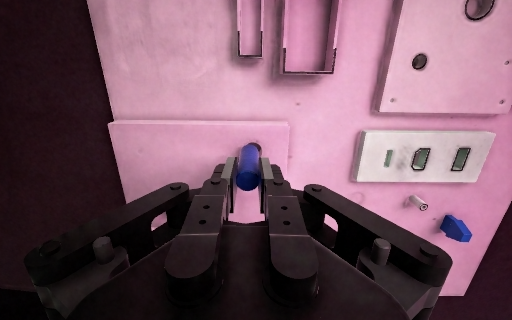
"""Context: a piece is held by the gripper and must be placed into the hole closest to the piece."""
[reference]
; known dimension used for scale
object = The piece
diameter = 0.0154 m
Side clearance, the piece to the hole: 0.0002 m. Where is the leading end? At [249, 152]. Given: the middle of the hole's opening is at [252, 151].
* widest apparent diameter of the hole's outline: 19 px
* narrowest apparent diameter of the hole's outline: 18 px
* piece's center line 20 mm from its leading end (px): [248, 162]
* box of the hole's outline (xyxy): [243, 142, 262, 160]
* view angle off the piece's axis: 22 degrees
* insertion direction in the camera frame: [0.00, -0.37, 0.93]
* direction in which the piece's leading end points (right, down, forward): [0.00, -0.41, 0.91]
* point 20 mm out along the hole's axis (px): [252, 160]
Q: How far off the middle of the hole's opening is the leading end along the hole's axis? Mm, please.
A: Hard to tell at this size: roughly 0 to 8 mm. A closer look would settle it.
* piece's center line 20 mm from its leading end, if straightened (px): [248, 161]
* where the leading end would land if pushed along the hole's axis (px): [249, 151]
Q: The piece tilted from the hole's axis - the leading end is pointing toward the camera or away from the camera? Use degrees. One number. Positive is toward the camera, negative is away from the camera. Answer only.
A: 2
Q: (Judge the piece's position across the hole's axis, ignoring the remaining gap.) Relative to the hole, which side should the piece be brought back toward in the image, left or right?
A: Right
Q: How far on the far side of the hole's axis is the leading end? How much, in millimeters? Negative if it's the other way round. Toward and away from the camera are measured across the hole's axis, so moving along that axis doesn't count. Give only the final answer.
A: -0.1
